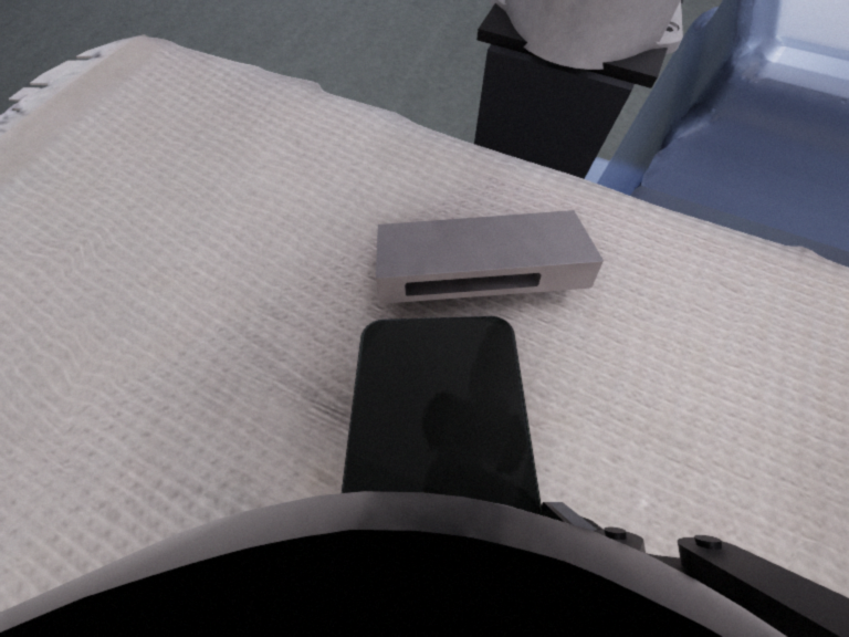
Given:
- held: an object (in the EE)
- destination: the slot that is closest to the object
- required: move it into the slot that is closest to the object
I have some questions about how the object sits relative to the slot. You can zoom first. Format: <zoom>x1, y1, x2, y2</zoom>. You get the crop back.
<zoom>160, 190, 580, 610</zoom>
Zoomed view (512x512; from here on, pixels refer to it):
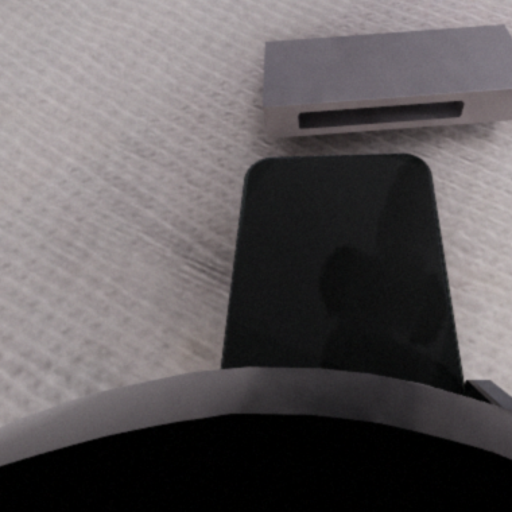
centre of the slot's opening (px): [380, 115]
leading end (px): [336, 158]
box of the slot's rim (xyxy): [297, 100, 465, 129]
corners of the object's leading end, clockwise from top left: [258, 155], [416, 151], [413, 160], [261, 164]
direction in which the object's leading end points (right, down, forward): [0.01, -0.84, 0.55]
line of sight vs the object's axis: 56.9°
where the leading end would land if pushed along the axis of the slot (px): [331, 108]

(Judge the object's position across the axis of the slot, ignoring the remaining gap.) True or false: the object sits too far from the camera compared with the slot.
False

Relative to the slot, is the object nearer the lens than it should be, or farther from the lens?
Nearer

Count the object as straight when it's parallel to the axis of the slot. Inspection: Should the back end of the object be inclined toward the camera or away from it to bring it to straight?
The back end should be inclined 6.5° toward the camera.

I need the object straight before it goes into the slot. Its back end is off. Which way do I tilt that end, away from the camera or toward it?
Toward the camera.

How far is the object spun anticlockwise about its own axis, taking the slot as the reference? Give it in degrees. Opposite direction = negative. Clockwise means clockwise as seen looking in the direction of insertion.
1.2

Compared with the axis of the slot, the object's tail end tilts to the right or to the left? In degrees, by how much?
left, 5.1°

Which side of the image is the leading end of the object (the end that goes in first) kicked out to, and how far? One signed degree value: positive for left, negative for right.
-5.1°
